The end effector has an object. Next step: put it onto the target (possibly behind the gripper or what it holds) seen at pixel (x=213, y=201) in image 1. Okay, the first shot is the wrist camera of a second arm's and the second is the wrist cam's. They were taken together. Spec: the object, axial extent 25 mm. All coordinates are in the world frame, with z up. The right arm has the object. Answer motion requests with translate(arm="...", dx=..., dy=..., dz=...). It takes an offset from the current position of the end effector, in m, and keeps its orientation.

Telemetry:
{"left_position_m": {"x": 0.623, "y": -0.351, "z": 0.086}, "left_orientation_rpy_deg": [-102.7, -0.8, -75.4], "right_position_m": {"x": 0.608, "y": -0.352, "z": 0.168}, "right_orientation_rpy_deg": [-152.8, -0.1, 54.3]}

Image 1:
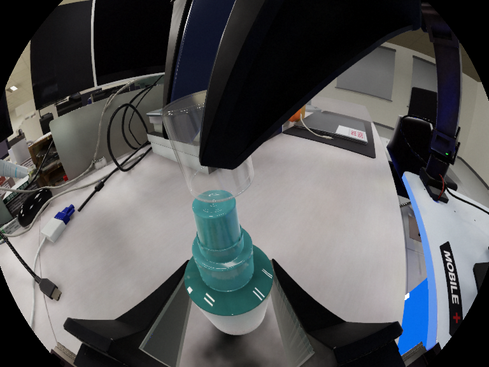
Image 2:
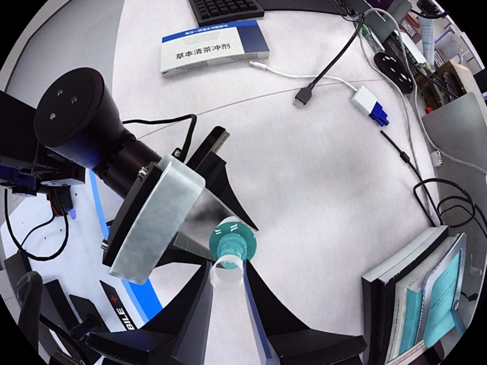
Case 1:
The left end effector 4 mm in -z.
translate(arm="left", dx=0.000, dy=0.000, dz=-0.004)
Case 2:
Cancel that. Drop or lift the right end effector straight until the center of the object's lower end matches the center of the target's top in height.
translate(arm="right", dx=0.000, dy=0.000, dz=-0.007)
